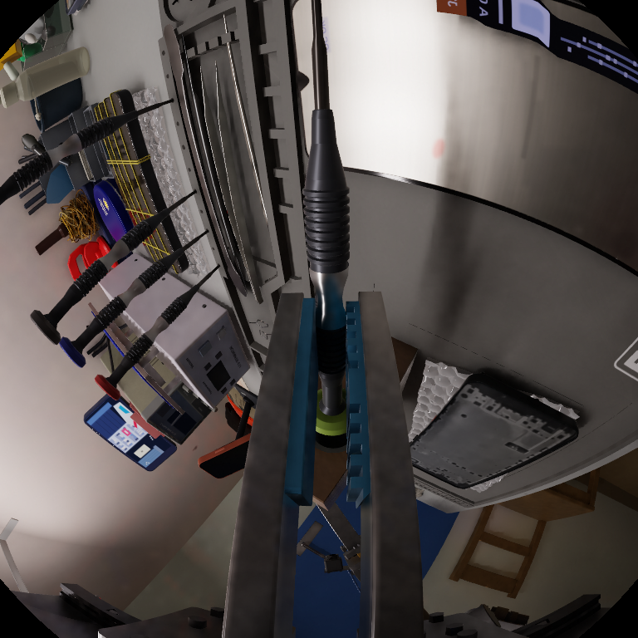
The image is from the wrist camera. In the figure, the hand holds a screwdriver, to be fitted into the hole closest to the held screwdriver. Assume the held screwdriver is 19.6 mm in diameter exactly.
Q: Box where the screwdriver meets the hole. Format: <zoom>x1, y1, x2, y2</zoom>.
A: <zoom>160, 220, 420, 480</zoom>
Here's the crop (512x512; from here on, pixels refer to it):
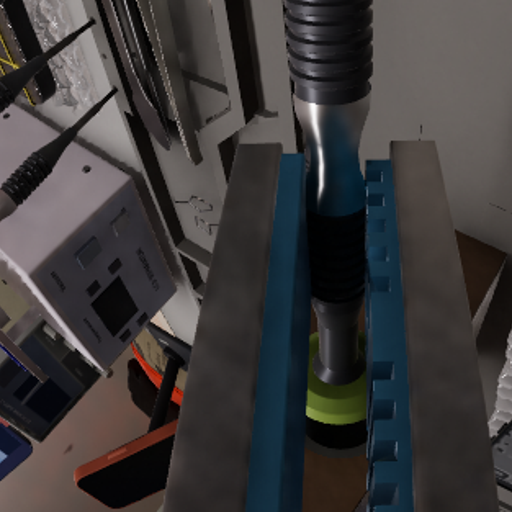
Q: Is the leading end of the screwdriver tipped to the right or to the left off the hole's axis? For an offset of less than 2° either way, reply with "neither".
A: neither
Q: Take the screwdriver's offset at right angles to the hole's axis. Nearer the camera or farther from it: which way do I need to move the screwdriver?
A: Farther from it.
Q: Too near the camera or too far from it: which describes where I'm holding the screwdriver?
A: Too near the camera.
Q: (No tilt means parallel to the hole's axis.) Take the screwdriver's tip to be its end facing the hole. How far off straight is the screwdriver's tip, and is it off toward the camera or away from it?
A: 11°, toward the camera
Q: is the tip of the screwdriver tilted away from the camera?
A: no
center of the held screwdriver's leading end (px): (339, 381)
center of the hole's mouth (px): (341, 406)
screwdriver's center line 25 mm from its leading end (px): (337, 290)
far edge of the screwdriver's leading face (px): (336, 340)
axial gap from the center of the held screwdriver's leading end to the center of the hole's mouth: 23.0 mm
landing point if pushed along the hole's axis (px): (341, 420)
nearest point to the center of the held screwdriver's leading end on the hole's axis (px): (338, 364)
